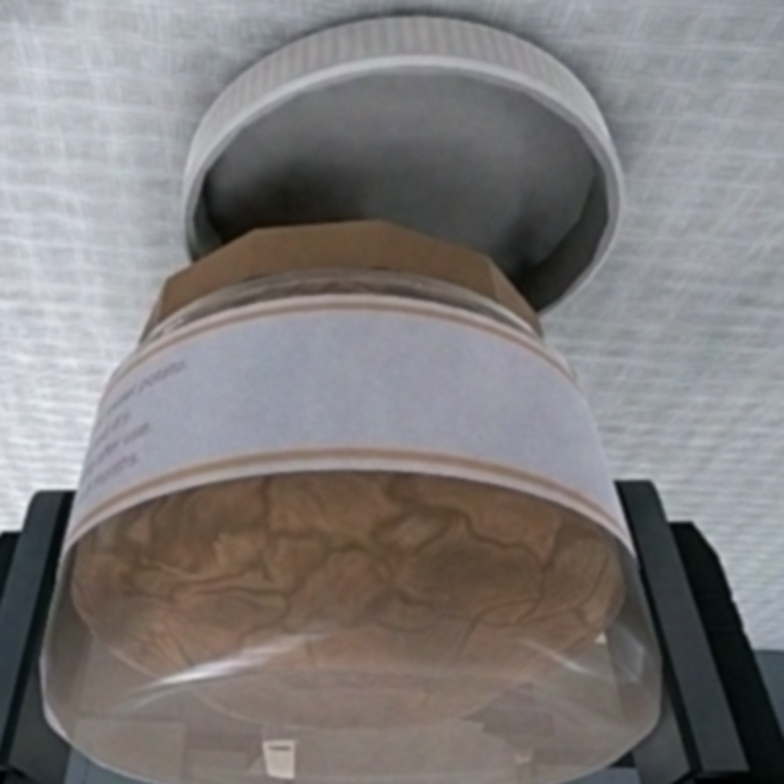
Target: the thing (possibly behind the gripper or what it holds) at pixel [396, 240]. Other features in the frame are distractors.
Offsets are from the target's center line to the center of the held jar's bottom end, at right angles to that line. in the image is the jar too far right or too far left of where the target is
too far left
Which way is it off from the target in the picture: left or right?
Left
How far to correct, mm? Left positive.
-12.2 mm
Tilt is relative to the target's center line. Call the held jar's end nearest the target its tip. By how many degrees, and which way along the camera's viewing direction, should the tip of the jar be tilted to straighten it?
2.6° toward the camera
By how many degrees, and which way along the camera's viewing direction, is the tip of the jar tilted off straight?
2.6° away from the camera
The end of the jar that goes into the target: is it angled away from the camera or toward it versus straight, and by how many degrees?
Away from the camera, 2.6°
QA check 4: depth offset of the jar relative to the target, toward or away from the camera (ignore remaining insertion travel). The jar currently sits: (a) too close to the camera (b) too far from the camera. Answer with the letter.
b
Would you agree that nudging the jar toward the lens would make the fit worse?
No
